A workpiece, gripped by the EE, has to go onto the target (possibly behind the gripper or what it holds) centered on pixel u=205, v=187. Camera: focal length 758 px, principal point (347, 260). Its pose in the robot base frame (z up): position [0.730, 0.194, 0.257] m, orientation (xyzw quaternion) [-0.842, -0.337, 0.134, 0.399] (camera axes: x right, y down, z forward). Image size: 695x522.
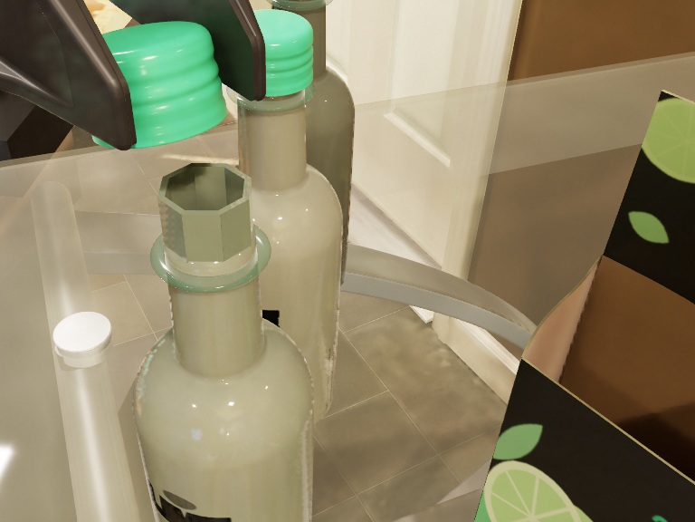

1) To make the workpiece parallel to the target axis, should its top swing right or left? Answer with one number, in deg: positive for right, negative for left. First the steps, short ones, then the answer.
Leading end at (161, 124)
10 mm back along its center line: (148, 72)
If it were straight, that would be at (155, 75)
The difference has a component of 6.9 px left
At about 5.63 px/mm, that's 6.9 / 5.63 = 1.2 mm
Its top leans asin(1.2 / 10) = 7° that way, so its leading end points right
So: 7

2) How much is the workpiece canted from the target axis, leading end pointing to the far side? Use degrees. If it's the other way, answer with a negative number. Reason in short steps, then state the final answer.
If it were straight, the workpiece would be seen about 60° from end-on
It's seen about 73° from end-on
Its top leans 73 - 60 = 13° to the far side, so its leading end points to the near side
So: -13

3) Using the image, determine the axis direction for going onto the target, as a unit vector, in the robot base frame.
[0.00, 0.00, -1.00]

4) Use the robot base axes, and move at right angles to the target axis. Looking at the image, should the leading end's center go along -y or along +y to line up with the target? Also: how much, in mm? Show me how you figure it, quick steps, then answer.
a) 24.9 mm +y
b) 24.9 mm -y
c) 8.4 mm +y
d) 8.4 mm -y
Move right ≈ 7.2 mm, along [0.57, 0.82, 0.00]
Move to the far side ≈ 4.4 mm, along [-0.82, 0.57, 0.00]
y: 7.2 × 0.82 + 4.4 × 0.57 = 8.4 mm
So: c

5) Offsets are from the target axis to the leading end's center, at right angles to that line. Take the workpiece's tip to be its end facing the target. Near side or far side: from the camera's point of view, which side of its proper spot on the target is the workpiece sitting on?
Near side

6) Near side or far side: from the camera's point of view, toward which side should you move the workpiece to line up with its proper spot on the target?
Far side

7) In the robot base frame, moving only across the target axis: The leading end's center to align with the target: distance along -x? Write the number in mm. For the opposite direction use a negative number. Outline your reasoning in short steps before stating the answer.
Move right ≈ 7.2 mm, along [0.57, 0.82, 0.00]
Move to the far side ≈ 4.4 mm, along [-0.82, 0.57, 0.00]
x: 7.2 × 0.57 + 4.4 × -0.82 = 0.5 mm
So: -0.5

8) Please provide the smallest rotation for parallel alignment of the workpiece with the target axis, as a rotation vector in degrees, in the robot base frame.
[1, 14, 0]

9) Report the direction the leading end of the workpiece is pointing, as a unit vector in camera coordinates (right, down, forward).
[0.12, 0.86, 0.49]

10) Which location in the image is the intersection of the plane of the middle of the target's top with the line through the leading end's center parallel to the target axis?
(171, 203)
